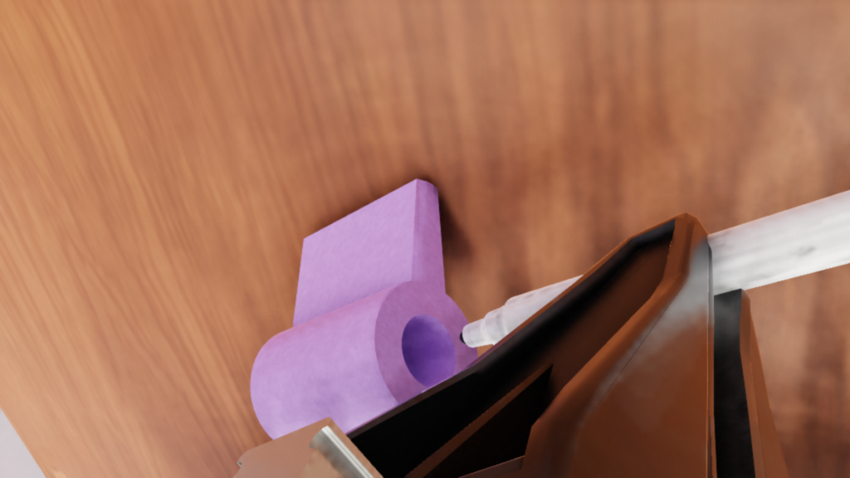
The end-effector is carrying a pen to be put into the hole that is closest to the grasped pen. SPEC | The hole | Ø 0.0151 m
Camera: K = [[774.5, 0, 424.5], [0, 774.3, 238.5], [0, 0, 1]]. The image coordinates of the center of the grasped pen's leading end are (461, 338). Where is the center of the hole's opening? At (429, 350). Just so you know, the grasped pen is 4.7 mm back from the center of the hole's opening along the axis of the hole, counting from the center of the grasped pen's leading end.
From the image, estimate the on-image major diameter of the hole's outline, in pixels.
76
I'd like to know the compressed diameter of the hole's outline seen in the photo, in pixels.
51
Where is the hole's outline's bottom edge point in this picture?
(440, 387)
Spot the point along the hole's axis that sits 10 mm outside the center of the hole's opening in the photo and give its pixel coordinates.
(465, 339)
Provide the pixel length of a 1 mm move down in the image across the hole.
5.0
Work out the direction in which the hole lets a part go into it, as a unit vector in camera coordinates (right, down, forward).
[-0.69, 0.31, 0.66]
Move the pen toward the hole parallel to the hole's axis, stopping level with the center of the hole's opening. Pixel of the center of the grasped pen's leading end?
(445, 343)
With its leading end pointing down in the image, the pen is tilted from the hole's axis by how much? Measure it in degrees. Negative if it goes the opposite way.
-1.0
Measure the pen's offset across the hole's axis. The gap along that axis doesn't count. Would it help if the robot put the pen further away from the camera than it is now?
No
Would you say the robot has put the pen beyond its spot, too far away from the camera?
Yes
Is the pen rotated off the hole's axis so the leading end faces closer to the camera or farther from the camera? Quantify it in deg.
0.1° closer
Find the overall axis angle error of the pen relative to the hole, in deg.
1.0
